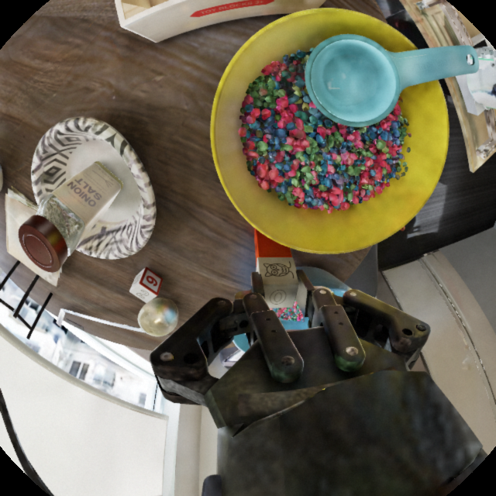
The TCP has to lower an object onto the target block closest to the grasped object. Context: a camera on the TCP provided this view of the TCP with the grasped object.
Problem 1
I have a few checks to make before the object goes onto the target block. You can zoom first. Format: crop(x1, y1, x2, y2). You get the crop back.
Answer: crop(220, 210, 320, 310)
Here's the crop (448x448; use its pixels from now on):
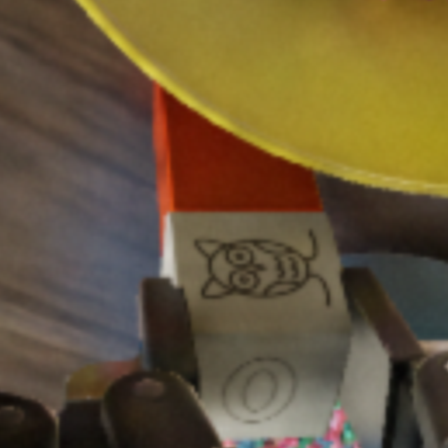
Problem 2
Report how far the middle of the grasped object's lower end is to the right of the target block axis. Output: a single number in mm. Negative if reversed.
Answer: -0.7
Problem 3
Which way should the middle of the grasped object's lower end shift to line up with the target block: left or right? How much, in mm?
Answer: right, 0.7 mm
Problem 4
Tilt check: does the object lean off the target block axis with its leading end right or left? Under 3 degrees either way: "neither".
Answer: neither
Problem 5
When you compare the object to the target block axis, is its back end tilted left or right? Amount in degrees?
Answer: right, 1 degree
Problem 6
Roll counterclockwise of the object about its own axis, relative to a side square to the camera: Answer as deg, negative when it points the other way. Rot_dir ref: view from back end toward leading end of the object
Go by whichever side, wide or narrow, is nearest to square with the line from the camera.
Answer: -13
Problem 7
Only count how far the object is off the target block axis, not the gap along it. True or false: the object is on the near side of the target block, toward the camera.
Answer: True
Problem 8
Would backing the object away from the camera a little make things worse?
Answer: No
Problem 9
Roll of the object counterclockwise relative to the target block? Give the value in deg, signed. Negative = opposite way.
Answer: -2
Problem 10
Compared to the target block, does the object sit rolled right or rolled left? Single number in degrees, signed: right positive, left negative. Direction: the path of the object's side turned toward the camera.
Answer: 2
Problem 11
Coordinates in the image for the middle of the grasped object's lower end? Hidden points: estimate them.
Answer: (238, 268)
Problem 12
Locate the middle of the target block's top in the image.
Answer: (242, 267)
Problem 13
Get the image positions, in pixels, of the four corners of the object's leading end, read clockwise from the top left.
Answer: (165, 209), (327, 209), (302, 319), (156, 321)
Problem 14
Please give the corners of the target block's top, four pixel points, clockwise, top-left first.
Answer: (170, 212), (325, 209), (306, 315), (165, 319)
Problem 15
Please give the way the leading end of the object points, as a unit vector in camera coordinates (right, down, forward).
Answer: [-0.04, -0.63, 0.77]
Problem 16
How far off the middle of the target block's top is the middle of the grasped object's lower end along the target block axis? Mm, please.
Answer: 1.7 mm
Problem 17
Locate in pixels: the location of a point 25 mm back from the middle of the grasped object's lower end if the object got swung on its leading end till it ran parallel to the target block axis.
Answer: (253, 369)
